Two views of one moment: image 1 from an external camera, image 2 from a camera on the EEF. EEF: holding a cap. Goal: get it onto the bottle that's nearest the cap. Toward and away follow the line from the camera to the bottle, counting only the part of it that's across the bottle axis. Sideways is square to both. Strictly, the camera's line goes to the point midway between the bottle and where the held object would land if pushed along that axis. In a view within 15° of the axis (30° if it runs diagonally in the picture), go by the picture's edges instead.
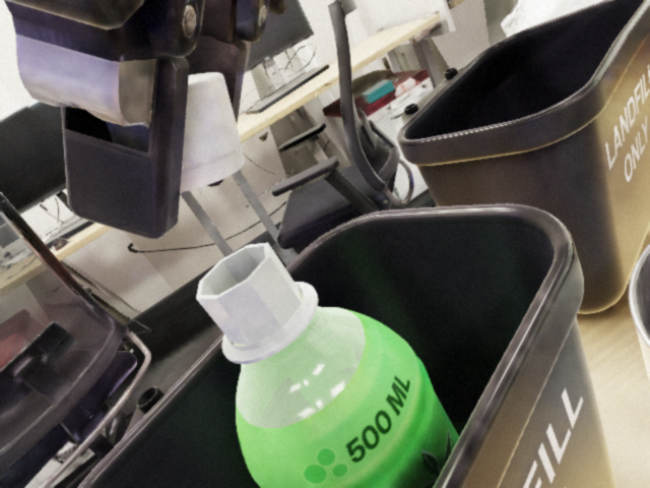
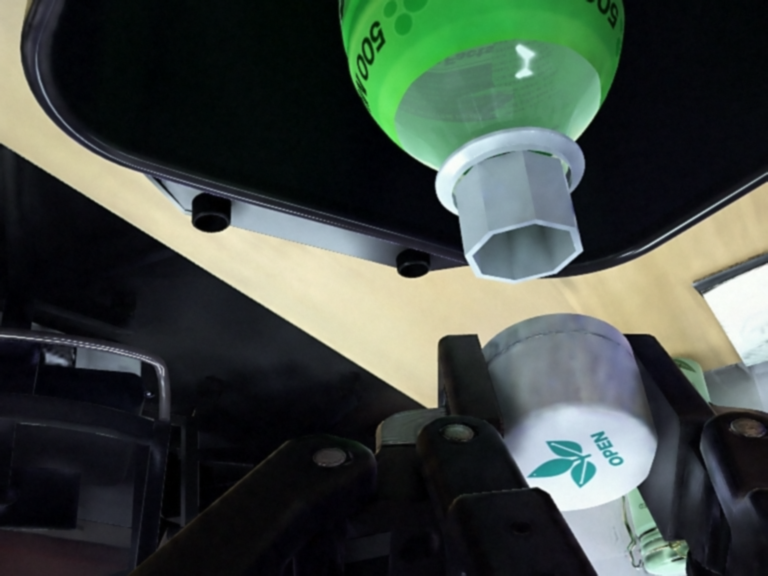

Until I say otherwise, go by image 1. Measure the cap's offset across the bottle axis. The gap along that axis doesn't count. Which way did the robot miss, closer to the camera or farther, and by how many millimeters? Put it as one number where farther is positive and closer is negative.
-2.6 mm

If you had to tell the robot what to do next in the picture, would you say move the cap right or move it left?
I'd say move it left.

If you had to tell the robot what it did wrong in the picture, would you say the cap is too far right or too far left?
I'd say it's too far right.

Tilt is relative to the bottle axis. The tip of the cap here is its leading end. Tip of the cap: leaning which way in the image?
Left
